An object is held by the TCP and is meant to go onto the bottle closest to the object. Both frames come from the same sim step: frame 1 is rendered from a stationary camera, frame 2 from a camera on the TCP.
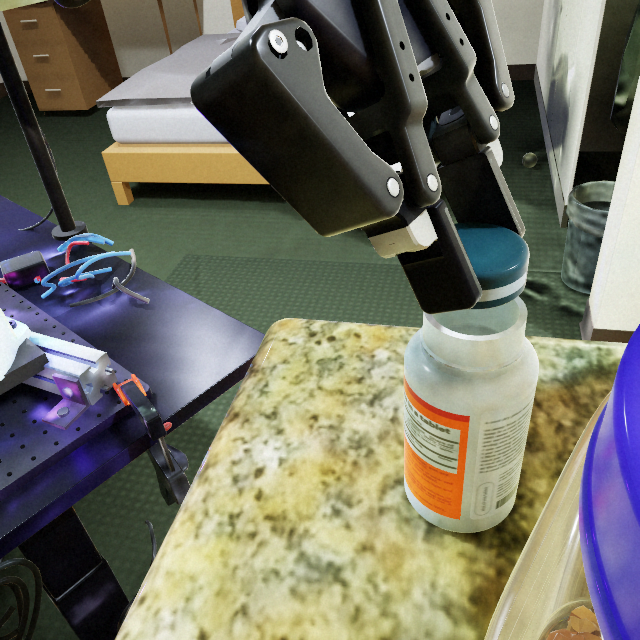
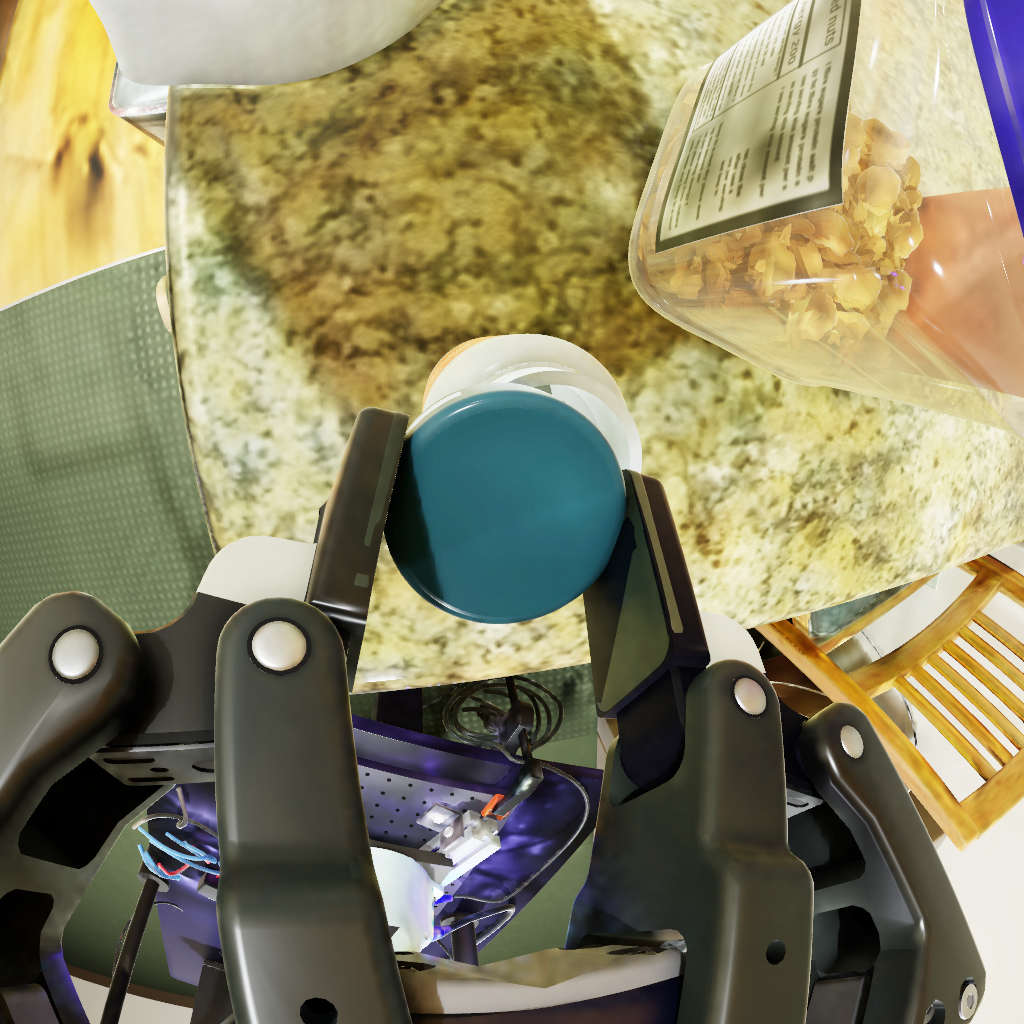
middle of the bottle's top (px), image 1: (474, 308)
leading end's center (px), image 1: (470, 279)
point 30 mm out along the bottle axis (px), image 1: (480, 234)
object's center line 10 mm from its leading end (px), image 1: (471, 255)
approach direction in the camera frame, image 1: [0.09, 0.80, 0.60]
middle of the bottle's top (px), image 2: (552, 467)
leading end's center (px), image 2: (497, 492)
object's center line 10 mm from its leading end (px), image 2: (505, 511)
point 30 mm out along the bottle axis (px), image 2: (604, 521)
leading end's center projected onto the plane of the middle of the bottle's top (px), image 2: (494, 484)
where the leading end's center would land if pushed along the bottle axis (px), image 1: (469, 290)

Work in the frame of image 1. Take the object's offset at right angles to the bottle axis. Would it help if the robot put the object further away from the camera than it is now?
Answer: No

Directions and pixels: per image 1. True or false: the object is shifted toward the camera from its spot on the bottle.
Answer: False

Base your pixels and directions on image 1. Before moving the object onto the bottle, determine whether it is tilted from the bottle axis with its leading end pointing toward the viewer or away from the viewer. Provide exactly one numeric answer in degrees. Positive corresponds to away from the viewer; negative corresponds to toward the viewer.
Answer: 0.0

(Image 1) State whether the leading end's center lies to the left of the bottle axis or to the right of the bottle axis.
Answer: left

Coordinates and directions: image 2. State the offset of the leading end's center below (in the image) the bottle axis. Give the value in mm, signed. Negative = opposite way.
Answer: +2.9
